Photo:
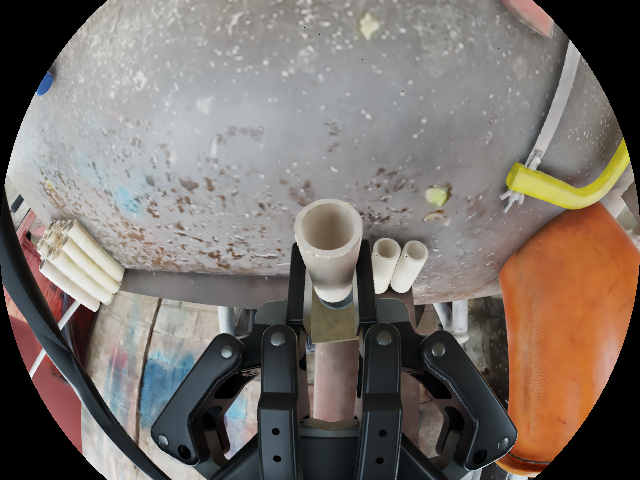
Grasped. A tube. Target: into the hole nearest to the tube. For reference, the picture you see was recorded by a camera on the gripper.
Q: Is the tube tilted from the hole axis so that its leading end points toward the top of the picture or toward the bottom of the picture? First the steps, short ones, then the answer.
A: Leading end at x=333, y=283
50 mm back along its center line: x=329, y=245
If it were straight, that would be at x=329, y=258
The difference has a component of 13.3 px toward the top of the picture
At about 2.59 px/mm, that's 13.3 / 2.59 = 5.1 mm
Its tail end leans asin(5.1 / 50) = 6° that way, so its leading end points toward the bottom of the picture
=> down

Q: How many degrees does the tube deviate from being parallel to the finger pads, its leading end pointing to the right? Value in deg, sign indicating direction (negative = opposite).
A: 0
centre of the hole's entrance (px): x=337, y=289
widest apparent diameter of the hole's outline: 38 px
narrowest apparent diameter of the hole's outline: 36 px
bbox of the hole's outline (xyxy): [318, 271, 356, 307]
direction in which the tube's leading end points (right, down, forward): [0.08, 0.47, 0.88]

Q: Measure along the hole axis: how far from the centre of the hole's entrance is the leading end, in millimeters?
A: Hard to tell when looking along the axis: roughly 12 to 28 mm. A look from the side would settle it.
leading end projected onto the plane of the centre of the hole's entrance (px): x=333, y=290
